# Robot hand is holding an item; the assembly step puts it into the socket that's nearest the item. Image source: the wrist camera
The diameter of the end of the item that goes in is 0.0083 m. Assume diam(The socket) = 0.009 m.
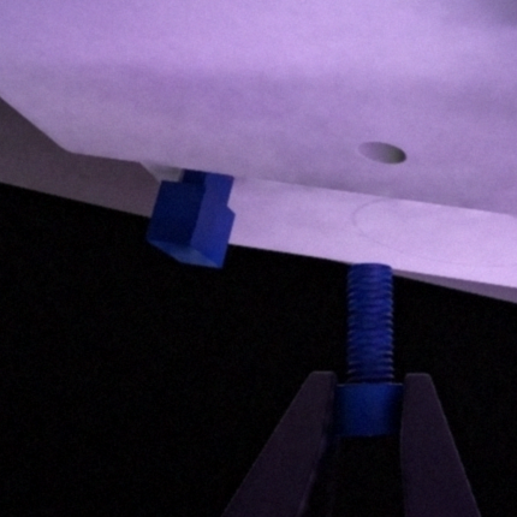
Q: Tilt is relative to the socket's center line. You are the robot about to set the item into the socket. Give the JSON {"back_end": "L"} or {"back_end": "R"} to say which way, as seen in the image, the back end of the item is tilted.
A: {"back_end": "R"}
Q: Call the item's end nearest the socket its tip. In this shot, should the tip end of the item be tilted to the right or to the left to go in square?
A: It should be tilted to the right.
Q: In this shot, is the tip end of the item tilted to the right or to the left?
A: It's tilted to the left.
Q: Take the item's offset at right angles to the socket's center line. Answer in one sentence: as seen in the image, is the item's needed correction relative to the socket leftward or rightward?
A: Its needed correction is leftward.
